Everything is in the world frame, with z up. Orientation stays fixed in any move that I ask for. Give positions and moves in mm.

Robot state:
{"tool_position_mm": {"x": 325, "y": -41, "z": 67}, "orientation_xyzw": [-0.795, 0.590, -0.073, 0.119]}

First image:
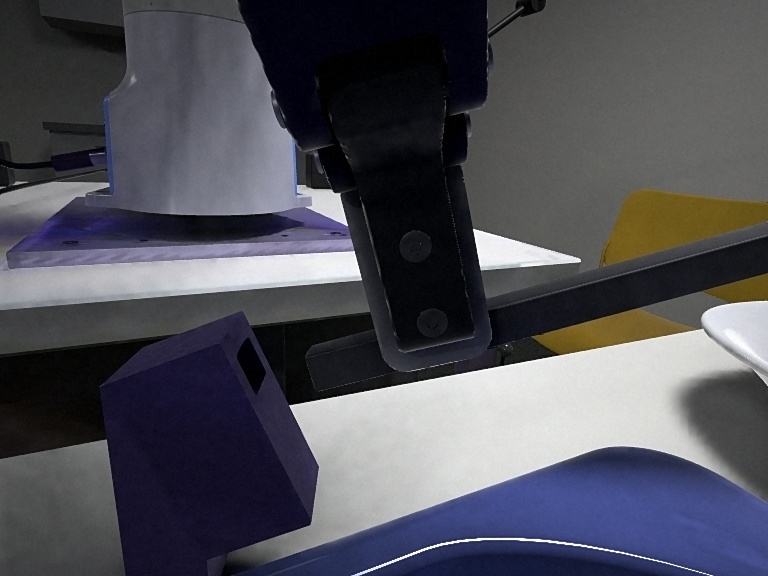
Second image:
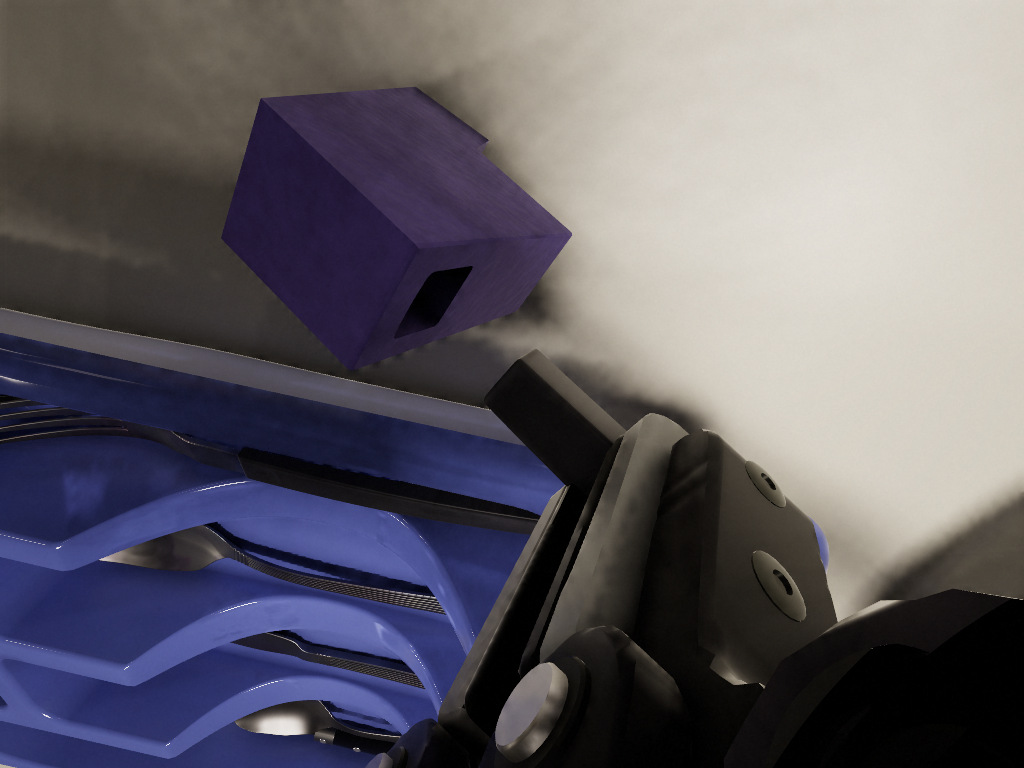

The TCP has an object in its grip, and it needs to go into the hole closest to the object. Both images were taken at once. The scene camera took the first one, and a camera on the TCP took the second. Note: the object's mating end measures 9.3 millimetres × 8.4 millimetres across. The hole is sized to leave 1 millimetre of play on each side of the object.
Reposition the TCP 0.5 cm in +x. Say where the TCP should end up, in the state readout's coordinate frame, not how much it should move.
{"x": 330, "y": -41, "z": 67}
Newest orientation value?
[-0.795, 0.590, -0.073, 0.119]
